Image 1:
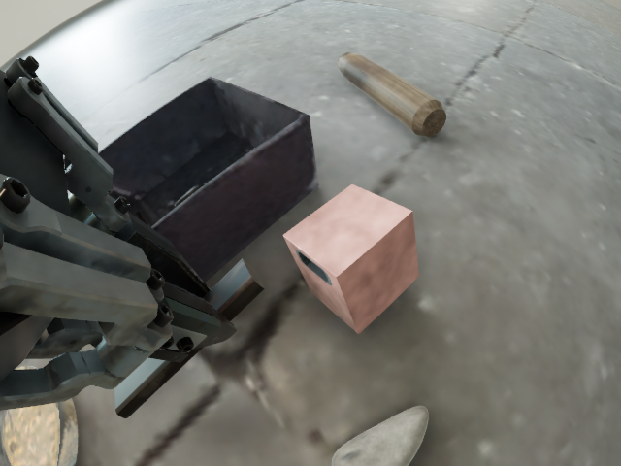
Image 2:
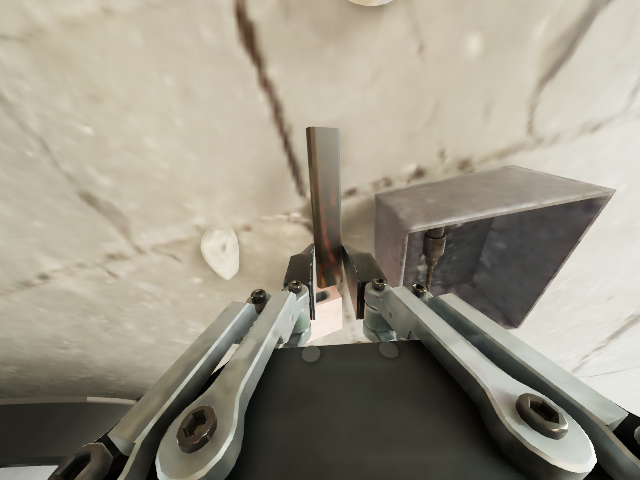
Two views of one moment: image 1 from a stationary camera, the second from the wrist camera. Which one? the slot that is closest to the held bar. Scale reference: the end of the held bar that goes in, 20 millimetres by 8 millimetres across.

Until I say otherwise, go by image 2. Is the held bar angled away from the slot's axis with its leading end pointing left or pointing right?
Left
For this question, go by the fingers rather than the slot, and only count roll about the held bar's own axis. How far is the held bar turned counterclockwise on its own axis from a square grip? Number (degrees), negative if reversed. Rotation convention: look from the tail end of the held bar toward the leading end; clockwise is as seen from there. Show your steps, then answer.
Across its leading end, its midline runs from [317, 287] to [341, 279]
Square in the fingers, that would run from [316, 284] to [343, 282]
So it's rolled about 25° counterclockwise
Answer: +25
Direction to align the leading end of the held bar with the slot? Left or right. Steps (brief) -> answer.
Leading end at [329, 283], slot at [315, 298]
Gap along the axis ≈ 21.8 mm
Pushed straight in, it lands at [331, 302]
Its miss has a component of 15.3 px right
Scale that way ≈ 1.24 px/mm
Offset = 15.3 / 1.24 = 12.3 mm
Answer: Left
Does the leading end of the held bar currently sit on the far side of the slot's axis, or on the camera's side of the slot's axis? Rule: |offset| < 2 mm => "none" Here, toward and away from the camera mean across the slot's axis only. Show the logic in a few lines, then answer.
Image 2: leading end at [329, 283], slot at [315, 298]
Image 1: leading end at [253, 273], slot at [313, 266]
Let g be the gap along the axis, d the offset away from image 2's camera, and s the offset to the right in image 2
s ≈ 12.4 mm
In image 2 it looks 9.0 mm out along the axis: 0.63 g + 0.77 d - 0.05 s = 9.0
In image 1 it looks 21.3 mm out along the axis: 0.97 g + 0.21 d + 0.11 s = 21.3
Solving: g = 21.7 mm, d = -5.3 mm
Answer: Camera's side
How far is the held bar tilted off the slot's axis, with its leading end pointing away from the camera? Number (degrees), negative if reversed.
-15
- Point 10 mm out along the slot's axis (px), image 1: [295, 281]
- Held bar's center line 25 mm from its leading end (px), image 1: [212, 312]
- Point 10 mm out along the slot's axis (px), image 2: [314, 290]
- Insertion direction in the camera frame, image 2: [0.07, 0.83, 0.56]
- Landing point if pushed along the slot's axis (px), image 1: [293, 242]
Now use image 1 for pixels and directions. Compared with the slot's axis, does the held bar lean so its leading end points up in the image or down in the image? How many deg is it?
6 degrees up
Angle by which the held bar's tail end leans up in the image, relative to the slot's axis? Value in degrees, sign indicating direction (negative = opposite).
-6
